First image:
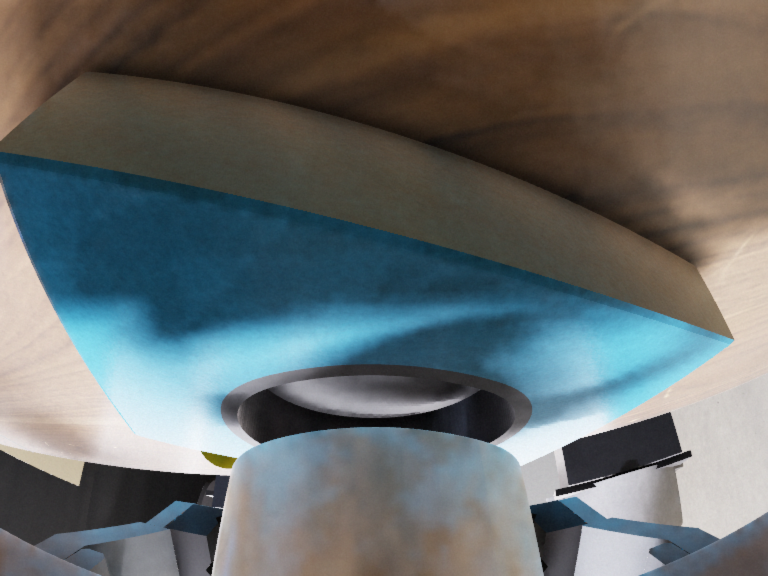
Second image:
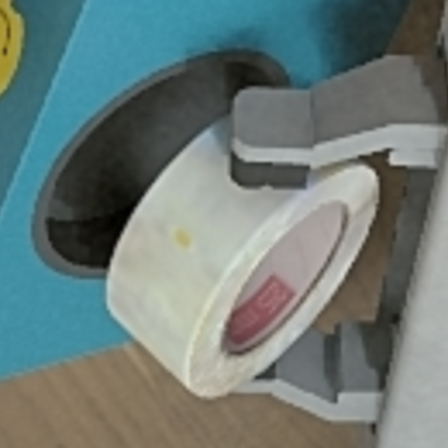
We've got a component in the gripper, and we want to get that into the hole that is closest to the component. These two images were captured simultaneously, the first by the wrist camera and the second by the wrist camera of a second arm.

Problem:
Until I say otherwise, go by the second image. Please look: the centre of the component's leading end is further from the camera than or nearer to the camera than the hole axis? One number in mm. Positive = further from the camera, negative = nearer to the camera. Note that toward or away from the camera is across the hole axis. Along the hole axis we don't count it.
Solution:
0.4

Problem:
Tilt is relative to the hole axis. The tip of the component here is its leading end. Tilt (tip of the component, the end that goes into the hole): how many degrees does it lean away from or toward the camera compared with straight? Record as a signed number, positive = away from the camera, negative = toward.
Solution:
-6°

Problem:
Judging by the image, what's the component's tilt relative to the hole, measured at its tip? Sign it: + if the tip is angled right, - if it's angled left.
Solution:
-11°

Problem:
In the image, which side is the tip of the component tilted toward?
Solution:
Left
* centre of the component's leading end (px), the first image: (375, 498)
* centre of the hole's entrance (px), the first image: (375, 436)
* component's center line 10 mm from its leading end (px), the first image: (376, 538)
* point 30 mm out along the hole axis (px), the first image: (376, 555)
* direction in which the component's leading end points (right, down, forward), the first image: [-0.03, -0.61, 0.79]
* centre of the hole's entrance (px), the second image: (167, 167)
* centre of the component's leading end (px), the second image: (204, 210)
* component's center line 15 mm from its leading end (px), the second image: (246, 247)
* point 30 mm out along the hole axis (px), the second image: (229, 252)
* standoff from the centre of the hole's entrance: 16.3 mm
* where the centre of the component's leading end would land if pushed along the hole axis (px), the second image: (170, 165)
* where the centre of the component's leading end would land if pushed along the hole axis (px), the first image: (375, 434)

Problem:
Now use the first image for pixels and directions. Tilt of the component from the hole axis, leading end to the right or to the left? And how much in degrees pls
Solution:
1 degree left
